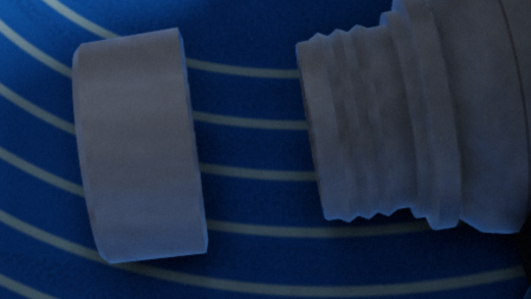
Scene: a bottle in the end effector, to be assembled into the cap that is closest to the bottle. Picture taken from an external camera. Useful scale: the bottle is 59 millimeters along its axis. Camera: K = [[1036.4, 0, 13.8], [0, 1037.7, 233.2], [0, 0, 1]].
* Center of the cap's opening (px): x=195, y=140
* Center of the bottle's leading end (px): x=310, y=132
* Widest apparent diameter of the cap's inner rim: 196 px
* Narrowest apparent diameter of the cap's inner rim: 3 px
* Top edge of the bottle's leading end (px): x=295, y=43
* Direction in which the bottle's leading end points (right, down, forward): [-0.95, 0.16, 0.26]
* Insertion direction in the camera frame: [-0.97, 0.12, 0.19]
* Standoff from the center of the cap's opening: 15.8 mm
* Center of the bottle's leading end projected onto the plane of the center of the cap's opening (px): x=196, y=147

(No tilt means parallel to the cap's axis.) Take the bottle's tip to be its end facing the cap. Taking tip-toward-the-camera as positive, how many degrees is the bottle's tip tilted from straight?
-4.4 degrees

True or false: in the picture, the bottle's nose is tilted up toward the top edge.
False

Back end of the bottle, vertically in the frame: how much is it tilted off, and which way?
2.7°, up
